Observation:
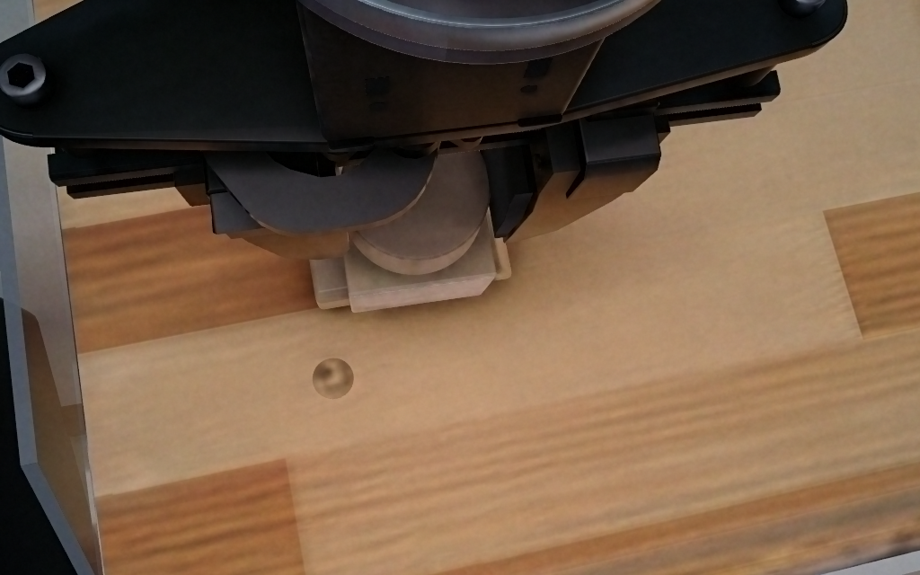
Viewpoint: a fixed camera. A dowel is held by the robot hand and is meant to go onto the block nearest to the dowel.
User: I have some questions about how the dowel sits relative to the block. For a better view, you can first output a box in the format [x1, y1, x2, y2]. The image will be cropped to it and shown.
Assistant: [260, 50, 610, 400]
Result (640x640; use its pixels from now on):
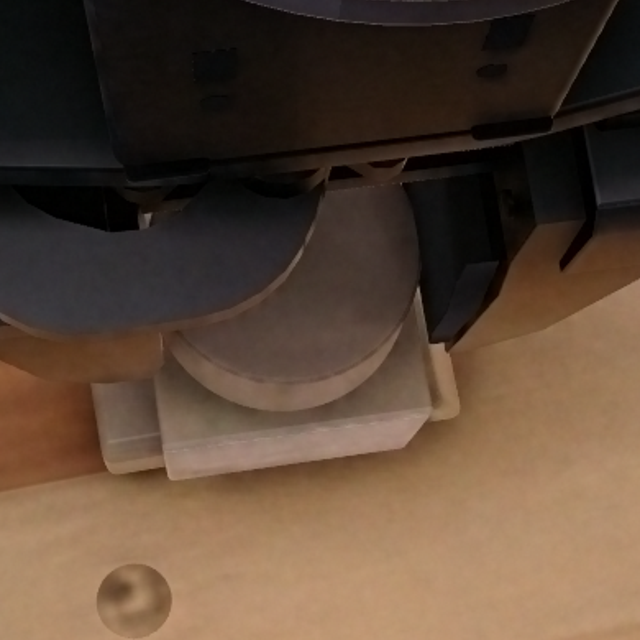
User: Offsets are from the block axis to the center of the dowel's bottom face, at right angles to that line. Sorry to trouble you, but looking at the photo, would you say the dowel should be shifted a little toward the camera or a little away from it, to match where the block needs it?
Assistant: toward
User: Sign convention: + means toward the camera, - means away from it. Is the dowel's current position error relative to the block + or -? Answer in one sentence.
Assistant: The error is -.
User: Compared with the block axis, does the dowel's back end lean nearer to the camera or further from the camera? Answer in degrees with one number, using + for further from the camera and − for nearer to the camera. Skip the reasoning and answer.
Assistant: -3.3
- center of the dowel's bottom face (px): (280, 287)
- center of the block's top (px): (279, 301)
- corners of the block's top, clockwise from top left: (125, 189), (390, 157), (435, 415), (161, 453)
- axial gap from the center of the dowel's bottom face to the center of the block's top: 2.9 mm
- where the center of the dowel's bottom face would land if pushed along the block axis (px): (279, 295)
